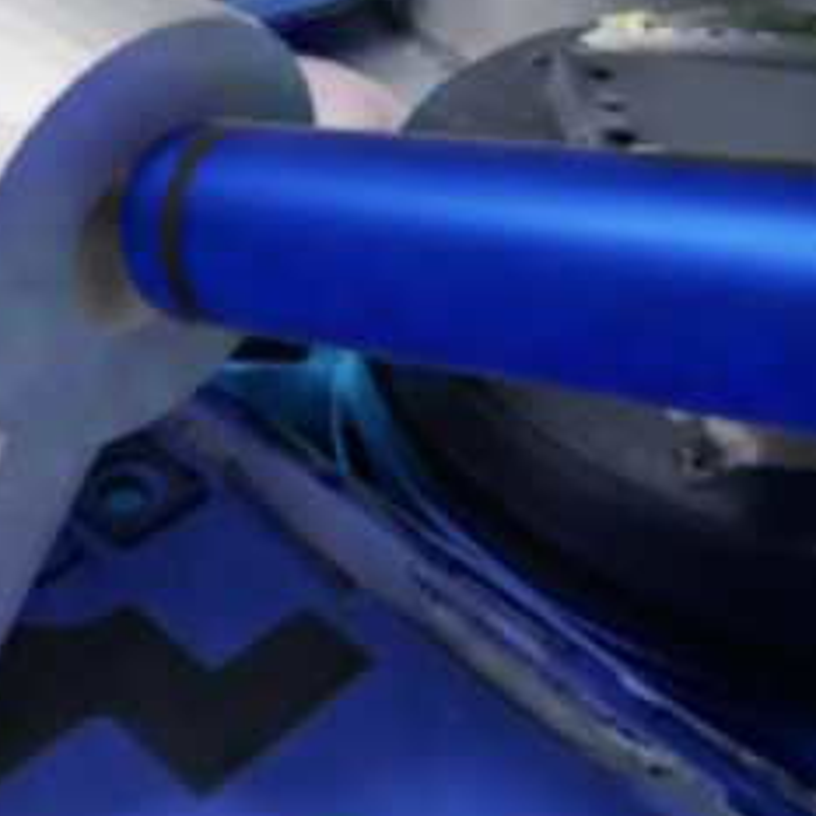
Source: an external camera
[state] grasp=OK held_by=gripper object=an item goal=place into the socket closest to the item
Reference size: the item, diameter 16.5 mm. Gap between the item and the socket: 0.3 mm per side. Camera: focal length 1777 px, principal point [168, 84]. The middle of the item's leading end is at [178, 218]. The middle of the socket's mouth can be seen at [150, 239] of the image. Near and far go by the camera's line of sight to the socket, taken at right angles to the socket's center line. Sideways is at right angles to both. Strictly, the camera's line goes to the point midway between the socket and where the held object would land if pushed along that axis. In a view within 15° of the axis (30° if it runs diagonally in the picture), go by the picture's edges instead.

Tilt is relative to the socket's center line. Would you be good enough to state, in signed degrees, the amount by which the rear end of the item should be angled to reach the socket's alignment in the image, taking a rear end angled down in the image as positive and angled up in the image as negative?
+18°
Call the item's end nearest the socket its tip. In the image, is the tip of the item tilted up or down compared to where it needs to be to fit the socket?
down
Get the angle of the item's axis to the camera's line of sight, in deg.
46 degrees
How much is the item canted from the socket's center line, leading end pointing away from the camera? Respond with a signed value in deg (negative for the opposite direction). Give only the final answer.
9
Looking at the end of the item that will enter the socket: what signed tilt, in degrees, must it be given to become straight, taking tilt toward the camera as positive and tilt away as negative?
9°
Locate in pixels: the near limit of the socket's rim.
[94, 203]
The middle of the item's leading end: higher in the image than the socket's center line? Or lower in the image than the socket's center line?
higher
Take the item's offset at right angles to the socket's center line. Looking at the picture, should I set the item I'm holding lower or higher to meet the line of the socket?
lower
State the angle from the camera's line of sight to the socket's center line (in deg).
52 degrees
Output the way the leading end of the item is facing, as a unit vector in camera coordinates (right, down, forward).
[-0.71, -0.04, 0.70]
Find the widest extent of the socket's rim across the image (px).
209 px
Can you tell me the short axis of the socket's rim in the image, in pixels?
128 px
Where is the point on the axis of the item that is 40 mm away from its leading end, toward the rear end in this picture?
[617, 272]
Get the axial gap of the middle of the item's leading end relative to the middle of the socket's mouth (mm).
2.2 mm
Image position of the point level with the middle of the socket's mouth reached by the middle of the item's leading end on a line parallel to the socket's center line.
[160, 206]
